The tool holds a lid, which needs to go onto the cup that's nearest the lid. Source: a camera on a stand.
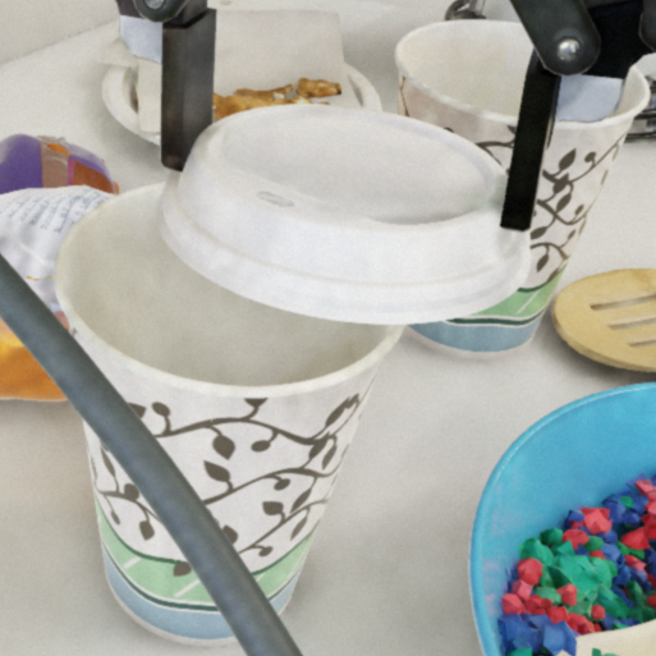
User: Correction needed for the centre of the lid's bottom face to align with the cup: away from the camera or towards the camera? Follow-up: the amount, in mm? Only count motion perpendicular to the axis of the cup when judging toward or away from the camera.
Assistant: Towards, 9.5 mm
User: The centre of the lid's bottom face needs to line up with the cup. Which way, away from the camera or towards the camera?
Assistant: Towards
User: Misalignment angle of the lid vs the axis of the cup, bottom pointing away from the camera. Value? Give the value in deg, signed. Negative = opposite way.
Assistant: -6
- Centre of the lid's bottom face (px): (339, 222)
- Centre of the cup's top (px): (231, 268)
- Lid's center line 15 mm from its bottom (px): (348, 167)
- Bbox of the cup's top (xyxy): [53, 176, 409, 391]
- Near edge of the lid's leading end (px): (335, 320)
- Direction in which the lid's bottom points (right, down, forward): [-0.06, 0.90, 0.44]
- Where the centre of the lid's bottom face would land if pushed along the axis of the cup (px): (333, 261)
